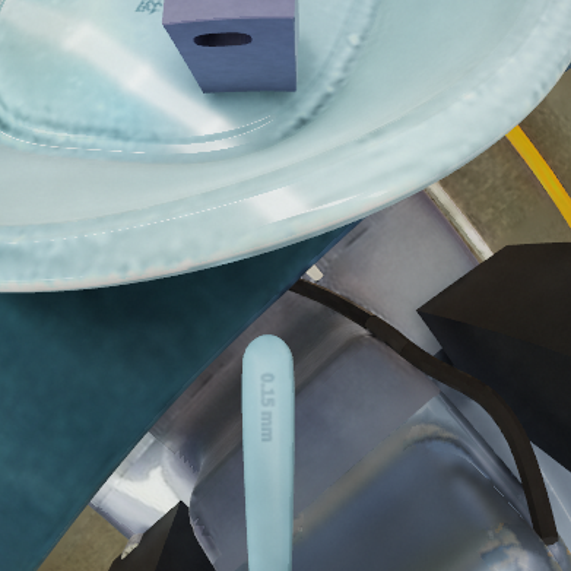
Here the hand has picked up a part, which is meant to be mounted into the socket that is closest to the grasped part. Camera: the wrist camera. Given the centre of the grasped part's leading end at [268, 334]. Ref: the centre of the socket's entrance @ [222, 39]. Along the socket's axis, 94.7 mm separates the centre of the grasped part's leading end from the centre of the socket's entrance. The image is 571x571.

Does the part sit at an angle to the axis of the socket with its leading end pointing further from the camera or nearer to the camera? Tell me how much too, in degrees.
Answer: further, 14°

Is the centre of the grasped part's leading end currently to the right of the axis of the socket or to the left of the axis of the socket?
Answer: right

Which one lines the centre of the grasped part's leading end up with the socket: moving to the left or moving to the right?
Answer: left
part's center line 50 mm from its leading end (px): [265, 501]
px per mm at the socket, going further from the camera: 1.4
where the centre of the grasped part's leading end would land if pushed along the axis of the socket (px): [278, 40]
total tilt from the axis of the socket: 14°
